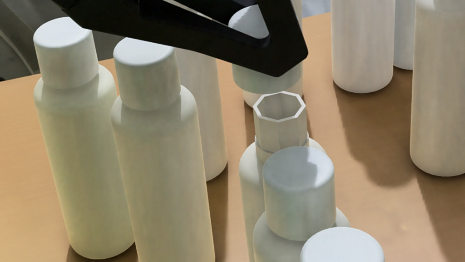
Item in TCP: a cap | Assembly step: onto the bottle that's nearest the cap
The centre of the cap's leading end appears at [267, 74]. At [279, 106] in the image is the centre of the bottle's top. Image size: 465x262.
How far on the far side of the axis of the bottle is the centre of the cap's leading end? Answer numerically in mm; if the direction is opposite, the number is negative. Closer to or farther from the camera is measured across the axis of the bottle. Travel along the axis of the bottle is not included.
-3.1

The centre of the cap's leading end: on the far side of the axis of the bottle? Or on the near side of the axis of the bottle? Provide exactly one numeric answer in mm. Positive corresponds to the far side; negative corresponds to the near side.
-3.1

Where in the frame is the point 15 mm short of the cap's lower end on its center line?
[264, 39]

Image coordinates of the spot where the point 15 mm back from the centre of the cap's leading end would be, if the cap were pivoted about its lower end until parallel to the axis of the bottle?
[264, 39]

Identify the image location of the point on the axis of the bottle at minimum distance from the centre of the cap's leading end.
[276, 68]

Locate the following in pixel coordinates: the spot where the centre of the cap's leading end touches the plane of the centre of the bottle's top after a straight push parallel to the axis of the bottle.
[270, 111]
